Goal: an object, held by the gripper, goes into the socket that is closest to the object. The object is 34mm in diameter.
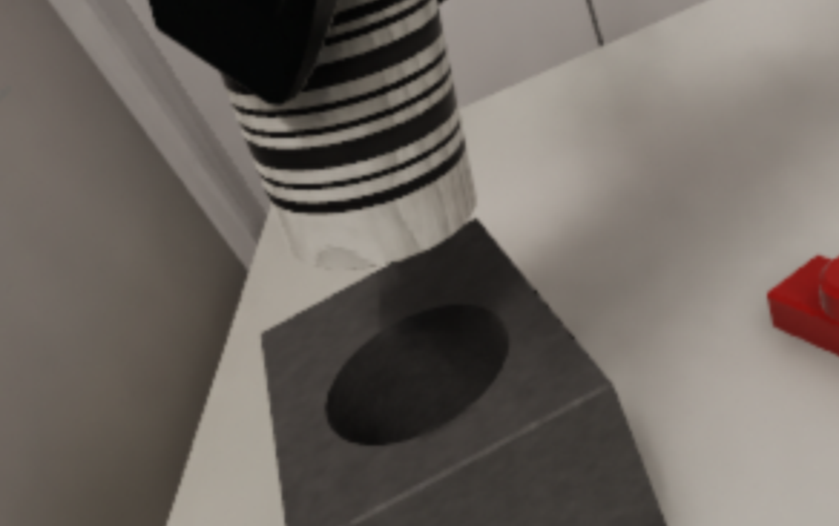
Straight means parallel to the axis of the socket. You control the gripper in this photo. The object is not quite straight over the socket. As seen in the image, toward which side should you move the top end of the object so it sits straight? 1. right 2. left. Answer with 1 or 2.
2
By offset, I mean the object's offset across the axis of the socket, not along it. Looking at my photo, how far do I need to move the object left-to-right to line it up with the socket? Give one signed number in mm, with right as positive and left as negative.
-8.3 mm
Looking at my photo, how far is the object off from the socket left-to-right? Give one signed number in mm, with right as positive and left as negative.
+8.3 mm
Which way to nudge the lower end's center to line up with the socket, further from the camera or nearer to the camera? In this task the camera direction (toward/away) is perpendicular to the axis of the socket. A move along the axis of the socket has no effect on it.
nearer
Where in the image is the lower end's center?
[381, 217]
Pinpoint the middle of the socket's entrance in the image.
[414, 369]
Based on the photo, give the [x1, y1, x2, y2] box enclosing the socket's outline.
[325, 304, 508, 445]
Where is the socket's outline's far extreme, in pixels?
[391, 324]
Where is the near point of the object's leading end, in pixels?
[406, 259]
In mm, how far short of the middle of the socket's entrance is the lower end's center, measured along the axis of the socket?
27.7 mm
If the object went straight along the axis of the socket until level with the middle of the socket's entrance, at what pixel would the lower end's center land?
[445, 336]
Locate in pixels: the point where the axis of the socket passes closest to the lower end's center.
[345, 251]
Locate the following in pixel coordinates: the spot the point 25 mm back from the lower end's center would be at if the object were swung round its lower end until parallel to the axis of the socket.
[308, 82]
